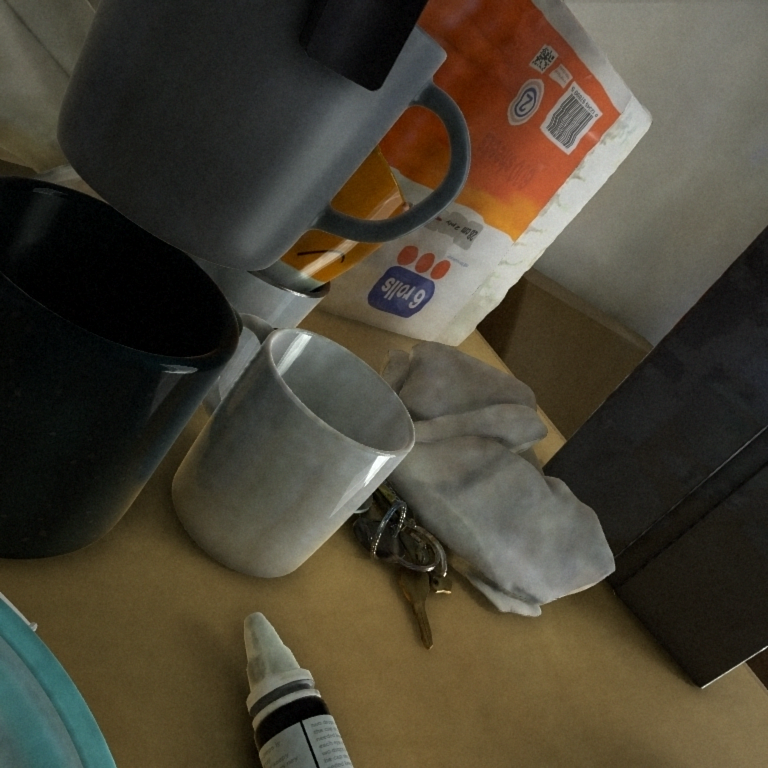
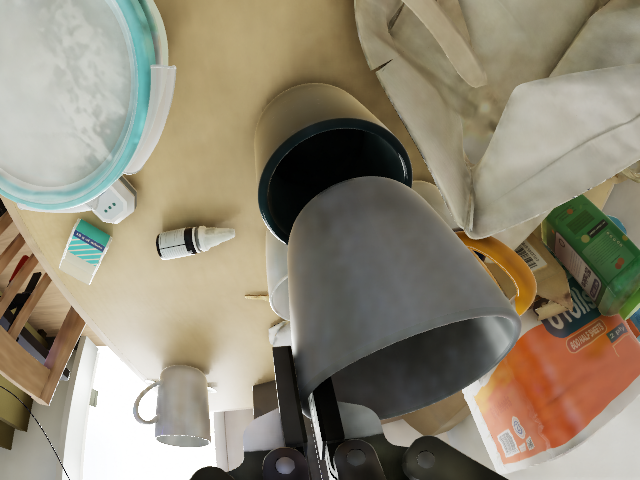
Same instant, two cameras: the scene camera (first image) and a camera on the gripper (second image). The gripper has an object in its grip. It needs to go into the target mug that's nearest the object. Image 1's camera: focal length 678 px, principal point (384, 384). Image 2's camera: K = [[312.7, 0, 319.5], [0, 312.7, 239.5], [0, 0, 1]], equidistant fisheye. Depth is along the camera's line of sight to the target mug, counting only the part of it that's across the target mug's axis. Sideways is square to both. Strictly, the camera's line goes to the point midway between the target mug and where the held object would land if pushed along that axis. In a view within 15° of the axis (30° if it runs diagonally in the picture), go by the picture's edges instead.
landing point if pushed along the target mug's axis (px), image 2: (345, 205)
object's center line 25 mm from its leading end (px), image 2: (373, 270)
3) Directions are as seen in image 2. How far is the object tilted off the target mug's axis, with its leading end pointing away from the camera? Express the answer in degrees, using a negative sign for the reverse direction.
0
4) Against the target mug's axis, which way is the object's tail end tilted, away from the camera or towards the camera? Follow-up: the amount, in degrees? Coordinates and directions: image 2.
0°
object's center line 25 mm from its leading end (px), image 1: (214, 129)
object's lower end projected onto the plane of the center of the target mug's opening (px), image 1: (132, 266)
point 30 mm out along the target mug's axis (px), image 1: (157, 190)
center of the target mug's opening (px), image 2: (339, 196)
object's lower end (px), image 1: (174, 195)
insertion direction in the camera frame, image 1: [-0.60, 0.71, 0.37]
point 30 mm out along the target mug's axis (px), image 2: (353, 228)
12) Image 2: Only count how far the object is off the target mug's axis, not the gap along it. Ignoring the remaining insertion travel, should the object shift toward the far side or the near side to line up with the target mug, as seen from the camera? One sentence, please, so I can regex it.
It should shift toward the near side.
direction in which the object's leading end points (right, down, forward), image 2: [-0.18, -0.65, 0.74]
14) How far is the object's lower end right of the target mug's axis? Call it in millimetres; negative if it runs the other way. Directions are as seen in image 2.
1.0
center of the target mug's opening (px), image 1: (114, 266)
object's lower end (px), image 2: (359, 237)
